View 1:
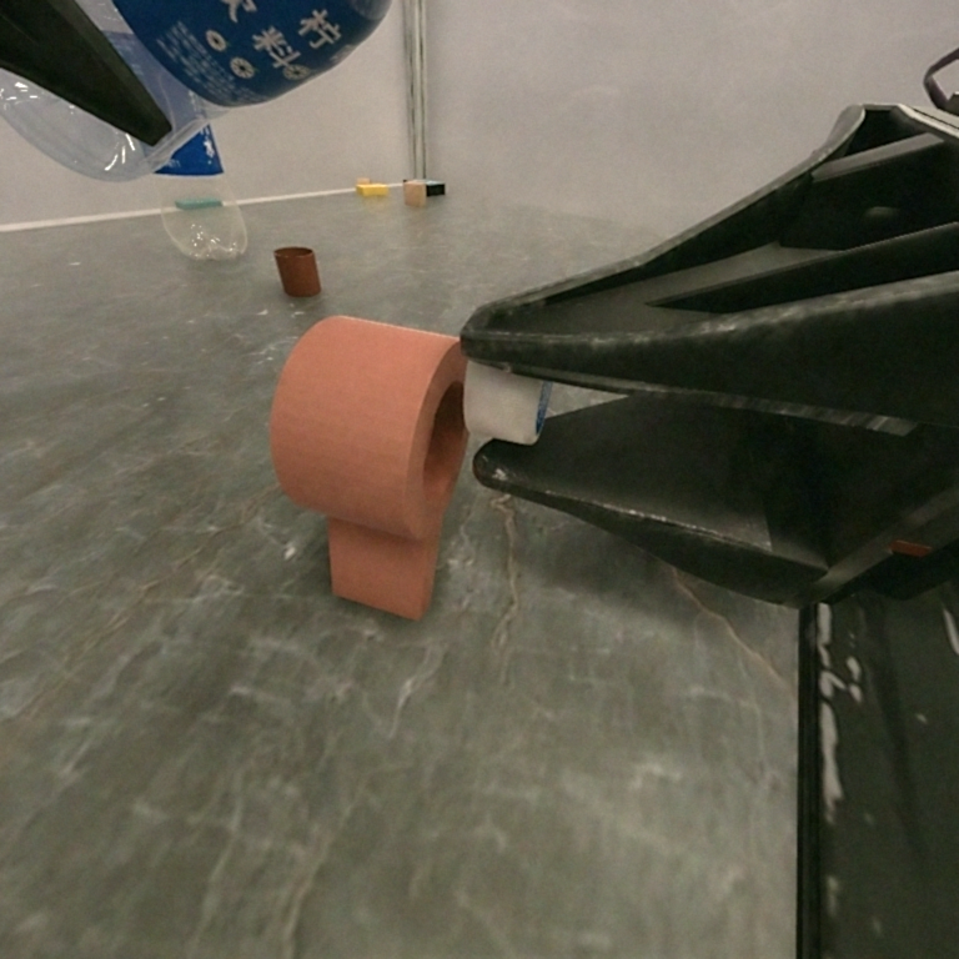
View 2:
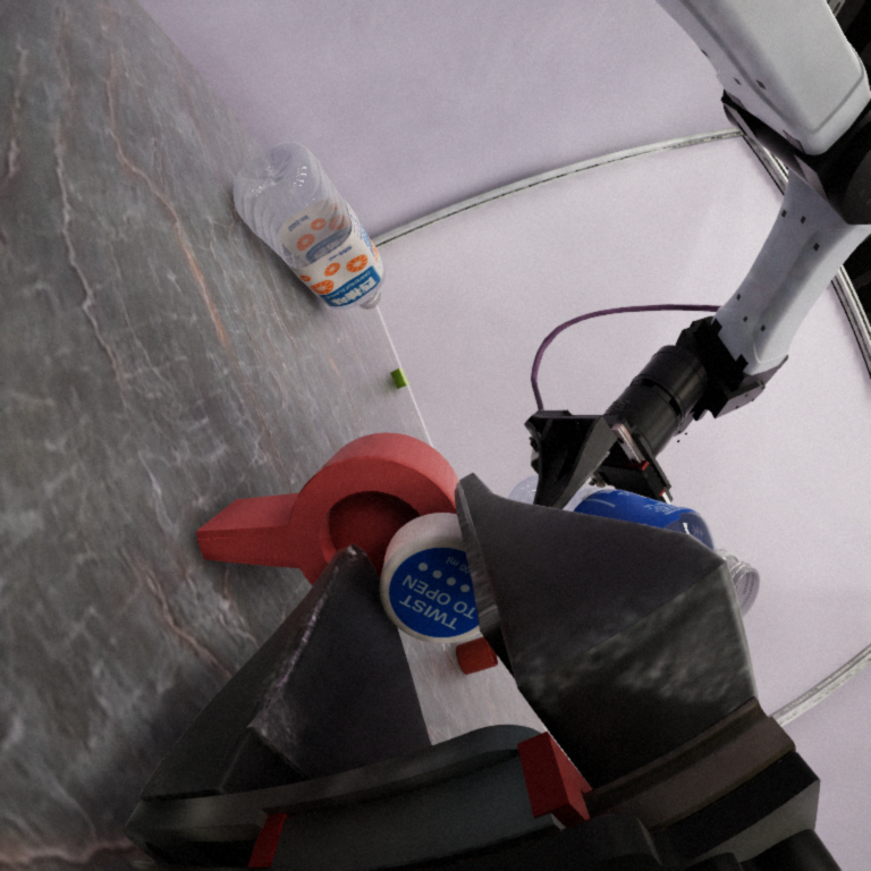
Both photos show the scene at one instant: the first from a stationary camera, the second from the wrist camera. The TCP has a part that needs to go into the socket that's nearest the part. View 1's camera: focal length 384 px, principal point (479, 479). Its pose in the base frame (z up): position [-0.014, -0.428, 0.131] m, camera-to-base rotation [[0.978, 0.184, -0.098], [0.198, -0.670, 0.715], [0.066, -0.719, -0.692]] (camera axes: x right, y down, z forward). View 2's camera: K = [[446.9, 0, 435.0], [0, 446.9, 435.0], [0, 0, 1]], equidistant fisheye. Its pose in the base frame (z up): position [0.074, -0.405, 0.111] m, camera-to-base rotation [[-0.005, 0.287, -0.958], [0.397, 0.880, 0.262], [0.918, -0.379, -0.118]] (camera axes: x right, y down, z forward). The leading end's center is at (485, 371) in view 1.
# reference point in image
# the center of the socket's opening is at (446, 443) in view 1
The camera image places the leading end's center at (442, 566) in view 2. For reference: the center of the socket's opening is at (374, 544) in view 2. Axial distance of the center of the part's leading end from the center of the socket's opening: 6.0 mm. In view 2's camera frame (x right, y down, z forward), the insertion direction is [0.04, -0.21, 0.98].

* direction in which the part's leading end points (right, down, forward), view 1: [-0.95, -0.24, 0.21]
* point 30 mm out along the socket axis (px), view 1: (563, 470)
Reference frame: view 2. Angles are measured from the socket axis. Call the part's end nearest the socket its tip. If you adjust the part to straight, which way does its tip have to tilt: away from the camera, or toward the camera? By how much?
Toward the camera, 3 degrees
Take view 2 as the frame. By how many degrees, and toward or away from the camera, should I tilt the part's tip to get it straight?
3 degrees, toward the camera.
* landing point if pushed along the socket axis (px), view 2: (442, 555)
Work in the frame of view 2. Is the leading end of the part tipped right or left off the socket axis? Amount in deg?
left, 1°
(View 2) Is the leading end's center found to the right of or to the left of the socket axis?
right
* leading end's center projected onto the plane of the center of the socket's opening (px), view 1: (461, 366)
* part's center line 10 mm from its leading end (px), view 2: (442, 583)
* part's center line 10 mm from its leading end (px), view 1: (525, 378)
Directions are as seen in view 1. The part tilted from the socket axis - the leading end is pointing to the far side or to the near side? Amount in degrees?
far side, 3°
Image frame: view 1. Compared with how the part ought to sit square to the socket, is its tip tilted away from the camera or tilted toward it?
Away from the camera
